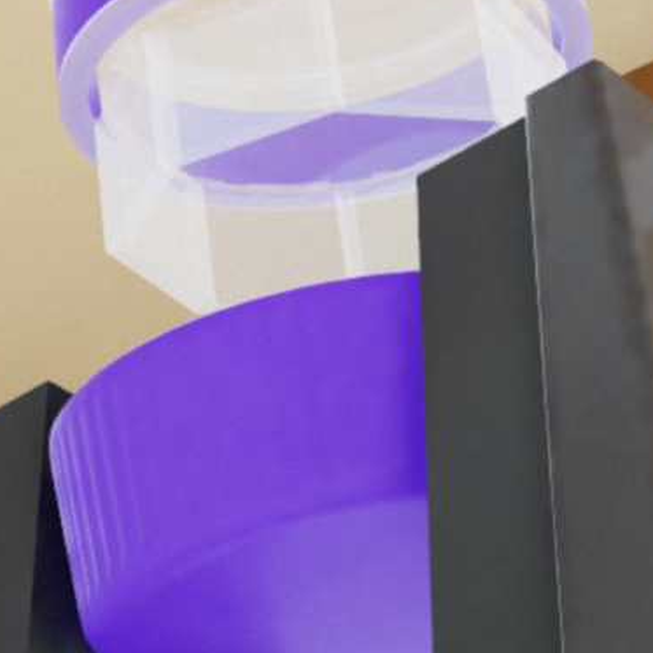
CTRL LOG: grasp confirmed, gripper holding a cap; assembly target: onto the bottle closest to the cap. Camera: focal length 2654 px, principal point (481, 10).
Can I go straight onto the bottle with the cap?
No. Tilt the cap's tail end 3 degrees left, pivoting on its leading end. Shift the cap 2 mm right and 5 mm towards the camera. Then slide it straight on.
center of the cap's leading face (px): (339, 399)
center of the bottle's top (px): (348, 216)
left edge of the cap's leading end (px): (51, 456)
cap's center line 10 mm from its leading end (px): (372, 568)
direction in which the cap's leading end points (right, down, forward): [-0.20, -0.85, 0.49]
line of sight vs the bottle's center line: 63 degrees
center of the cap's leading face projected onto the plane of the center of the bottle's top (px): (320, 259)
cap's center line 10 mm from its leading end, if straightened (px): (362, 568)
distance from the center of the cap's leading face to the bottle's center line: 5 mm
